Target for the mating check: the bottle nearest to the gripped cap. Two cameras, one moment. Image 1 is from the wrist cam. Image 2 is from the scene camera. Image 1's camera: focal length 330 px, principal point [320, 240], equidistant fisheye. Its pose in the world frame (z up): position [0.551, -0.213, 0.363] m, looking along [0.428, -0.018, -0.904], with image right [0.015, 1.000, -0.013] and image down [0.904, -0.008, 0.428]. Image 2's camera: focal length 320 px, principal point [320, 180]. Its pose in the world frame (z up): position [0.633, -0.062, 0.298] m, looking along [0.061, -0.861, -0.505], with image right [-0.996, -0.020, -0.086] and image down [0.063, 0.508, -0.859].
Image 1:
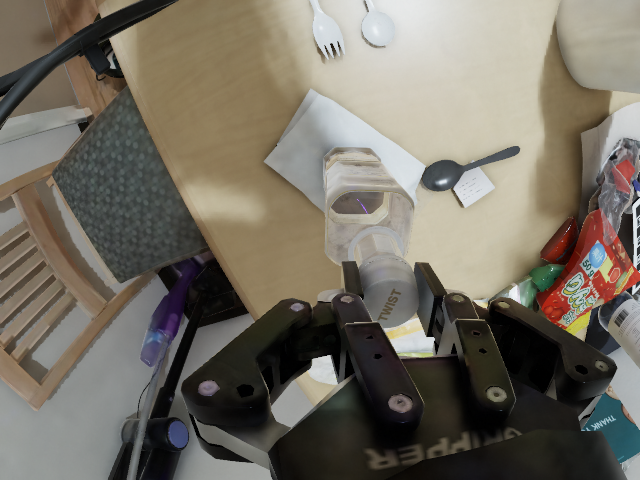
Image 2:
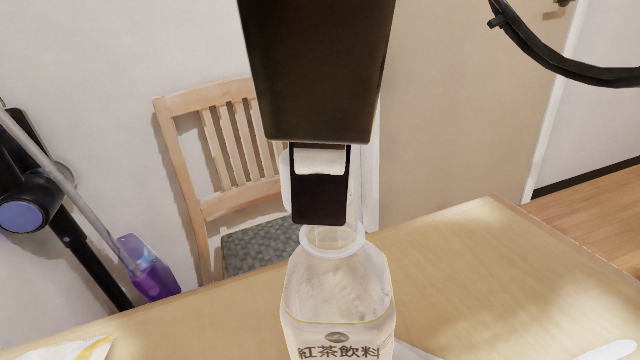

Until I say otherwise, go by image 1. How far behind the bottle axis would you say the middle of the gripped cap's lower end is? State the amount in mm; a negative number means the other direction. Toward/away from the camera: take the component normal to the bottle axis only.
4.9

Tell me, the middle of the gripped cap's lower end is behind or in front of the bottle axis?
Behind
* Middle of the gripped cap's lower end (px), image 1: [383, 280]
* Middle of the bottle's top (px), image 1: [381, 271]
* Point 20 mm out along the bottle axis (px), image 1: [387, 292]
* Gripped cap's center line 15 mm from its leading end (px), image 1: [387, 297]
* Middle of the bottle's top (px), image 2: [328, 198]
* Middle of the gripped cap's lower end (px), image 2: [318, 196]
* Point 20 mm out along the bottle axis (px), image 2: [325, 159]
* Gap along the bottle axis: 2.2 mm
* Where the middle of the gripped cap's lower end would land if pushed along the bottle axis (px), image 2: [318, 200]
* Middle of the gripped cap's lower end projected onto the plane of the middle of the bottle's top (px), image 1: [383, 278]
